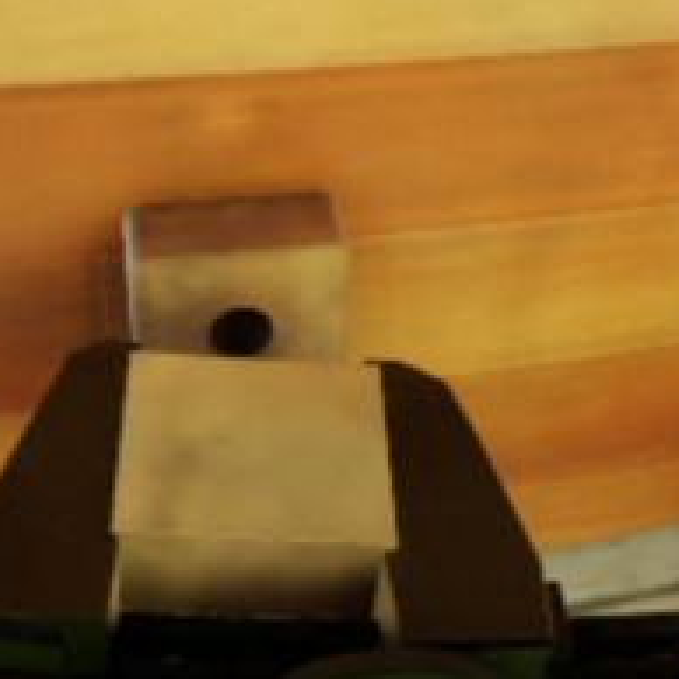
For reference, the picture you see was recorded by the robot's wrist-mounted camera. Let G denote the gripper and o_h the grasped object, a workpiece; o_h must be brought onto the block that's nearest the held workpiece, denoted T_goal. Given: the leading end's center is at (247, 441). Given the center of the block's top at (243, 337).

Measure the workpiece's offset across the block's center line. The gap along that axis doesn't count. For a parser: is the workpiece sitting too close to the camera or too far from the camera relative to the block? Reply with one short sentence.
It is too close to the camera.
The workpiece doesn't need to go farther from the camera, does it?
Yes, it does.
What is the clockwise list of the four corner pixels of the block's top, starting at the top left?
(127, 263), (353, 244), (347, 402), (140, 421)
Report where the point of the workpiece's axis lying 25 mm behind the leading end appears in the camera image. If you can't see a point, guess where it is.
(247, 596)
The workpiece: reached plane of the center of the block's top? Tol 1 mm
No
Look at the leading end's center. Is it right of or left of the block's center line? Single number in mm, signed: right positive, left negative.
-2
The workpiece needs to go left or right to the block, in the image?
Right
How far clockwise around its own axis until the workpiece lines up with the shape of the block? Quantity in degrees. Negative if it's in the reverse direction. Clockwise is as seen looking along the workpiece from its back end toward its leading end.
-4
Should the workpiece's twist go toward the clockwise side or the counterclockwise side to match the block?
counterclockwise
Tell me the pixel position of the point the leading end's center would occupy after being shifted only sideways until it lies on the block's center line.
(267, 454)
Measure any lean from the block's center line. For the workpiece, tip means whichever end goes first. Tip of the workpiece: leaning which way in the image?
Right
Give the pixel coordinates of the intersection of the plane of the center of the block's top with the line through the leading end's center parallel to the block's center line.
(225, 324)
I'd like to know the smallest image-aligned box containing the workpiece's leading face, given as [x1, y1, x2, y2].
[128, 349, 379, 520]
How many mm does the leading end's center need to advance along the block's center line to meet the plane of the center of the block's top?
23 mm
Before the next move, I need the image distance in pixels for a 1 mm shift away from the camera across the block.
5.4
